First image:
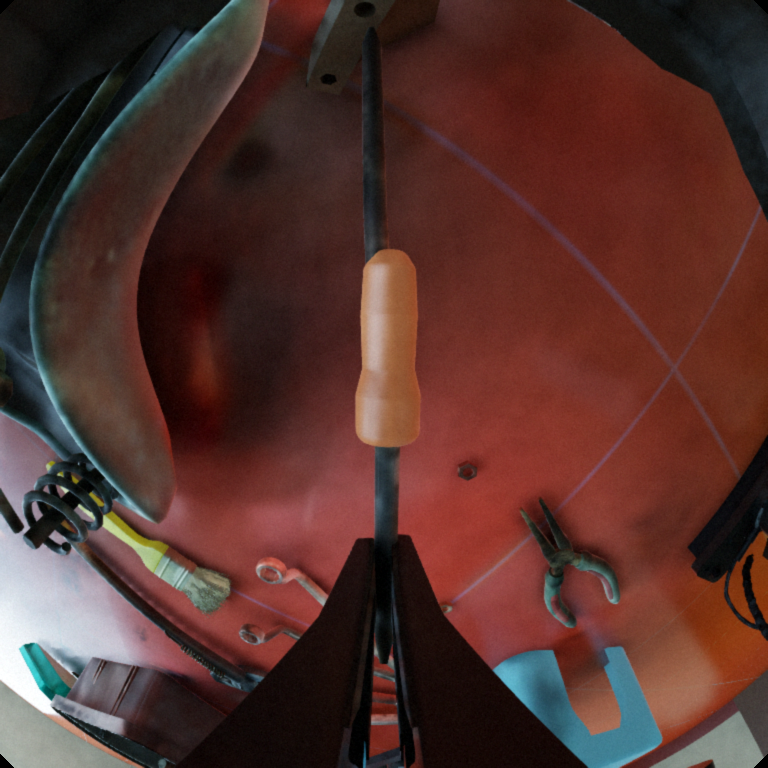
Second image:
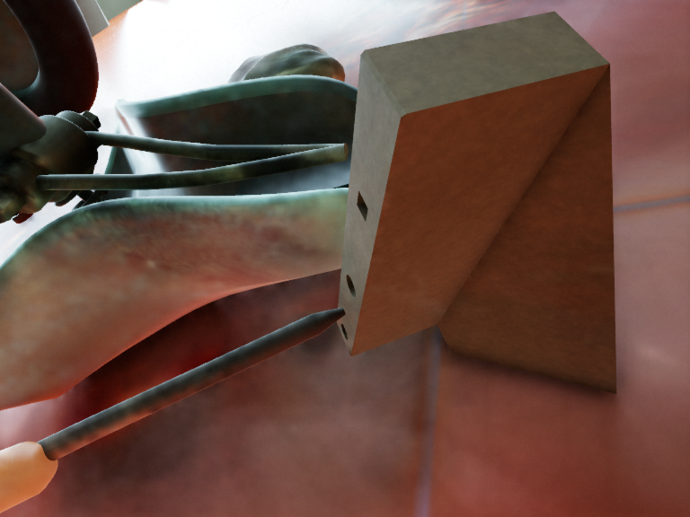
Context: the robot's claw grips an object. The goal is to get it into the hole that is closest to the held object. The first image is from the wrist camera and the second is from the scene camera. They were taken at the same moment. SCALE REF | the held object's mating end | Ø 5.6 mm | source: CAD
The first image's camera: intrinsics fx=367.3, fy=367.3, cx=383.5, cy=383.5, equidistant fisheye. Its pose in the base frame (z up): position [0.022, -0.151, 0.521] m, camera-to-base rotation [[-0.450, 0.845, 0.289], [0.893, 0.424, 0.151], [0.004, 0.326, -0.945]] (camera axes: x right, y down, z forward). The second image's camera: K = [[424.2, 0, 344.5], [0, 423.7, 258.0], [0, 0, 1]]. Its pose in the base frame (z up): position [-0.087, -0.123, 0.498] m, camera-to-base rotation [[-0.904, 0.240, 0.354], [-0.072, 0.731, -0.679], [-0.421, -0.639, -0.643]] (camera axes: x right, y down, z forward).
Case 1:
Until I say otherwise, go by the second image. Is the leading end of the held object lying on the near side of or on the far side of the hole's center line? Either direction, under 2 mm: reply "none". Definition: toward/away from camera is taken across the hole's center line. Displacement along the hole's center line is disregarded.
Far side

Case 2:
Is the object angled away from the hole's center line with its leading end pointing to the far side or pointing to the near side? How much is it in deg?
5 degrees to the near side

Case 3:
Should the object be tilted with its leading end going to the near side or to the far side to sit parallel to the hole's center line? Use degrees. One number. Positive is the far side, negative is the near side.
5

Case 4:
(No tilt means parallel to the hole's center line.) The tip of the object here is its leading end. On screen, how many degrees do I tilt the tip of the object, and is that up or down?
5°, down

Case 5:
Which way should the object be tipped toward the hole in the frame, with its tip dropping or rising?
dropping
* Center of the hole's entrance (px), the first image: [364, 9]
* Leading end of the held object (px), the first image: [371, 28]
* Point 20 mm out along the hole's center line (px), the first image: [363, 43]
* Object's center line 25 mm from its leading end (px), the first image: [371, 83]
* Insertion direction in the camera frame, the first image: [-0.02, -1.00, 0.02]
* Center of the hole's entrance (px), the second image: [350, 286]
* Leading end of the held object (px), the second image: [344, 310]
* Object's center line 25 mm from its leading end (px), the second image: [253, 352]
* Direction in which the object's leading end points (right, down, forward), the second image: [0.91, -0.40, 0.14]
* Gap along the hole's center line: 3.2 mm
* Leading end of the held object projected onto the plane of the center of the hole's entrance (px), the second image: [355, 306]
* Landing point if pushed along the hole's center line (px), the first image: [371, 23]
